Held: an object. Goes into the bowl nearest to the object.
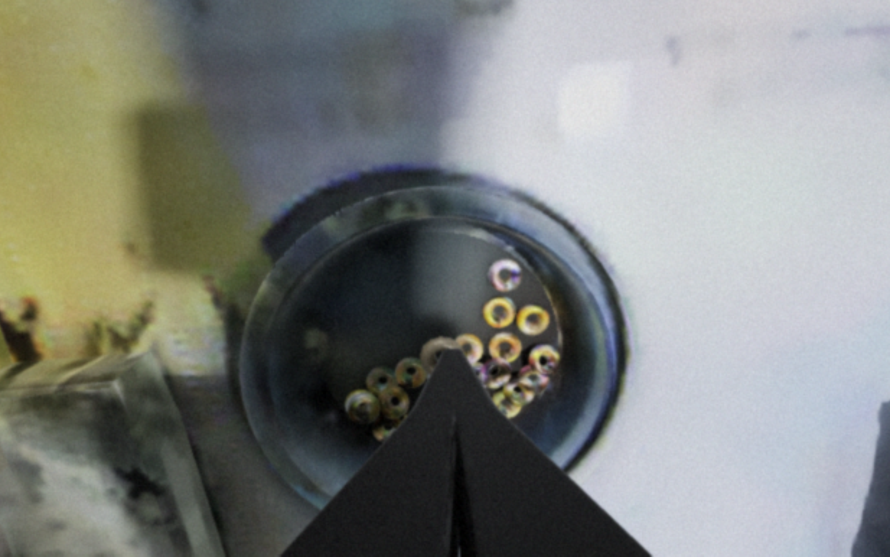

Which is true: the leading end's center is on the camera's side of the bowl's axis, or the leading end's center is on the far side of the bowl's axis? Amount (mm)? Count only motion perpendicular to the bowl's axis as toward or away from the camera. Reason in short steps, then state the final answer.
Leading end at (442, 354), bowl at (439, 387)
Gap along the axis ≈ 15.1 mm
Pushed straight in, it lands at (441, 330)
Its miss has a component of 57.0 px towards the camera
Scale that way ≈ 3.1 px/mm
Offset = 57.0 / 3.1 = 18.4 mm
=> camera's side, 18.4 mm
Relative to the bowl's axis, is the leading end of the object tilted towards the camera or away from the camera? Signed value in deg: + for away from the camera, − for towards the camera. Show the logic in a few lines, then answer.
Leading end at (442, 354)
10 mm back along its center line: (442, 375)
If it were straight, that would be at (443, 374)
The difference has a component of 1.6 px away from the camera
At about 3.81 px/mm, that's 1.6 / 3.81 = 0.4 mm
Its rear end leans asin(0.4 / 10) = 2° that way, so its leading end points towards the camera
=> -2
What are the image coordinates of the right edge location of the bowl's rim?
(612, 380)
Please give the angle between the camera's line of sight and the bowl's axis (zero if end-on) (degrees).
31°
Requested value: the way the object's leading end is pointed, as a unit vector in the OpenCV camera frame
[-0.02, -0.32, 0.95]
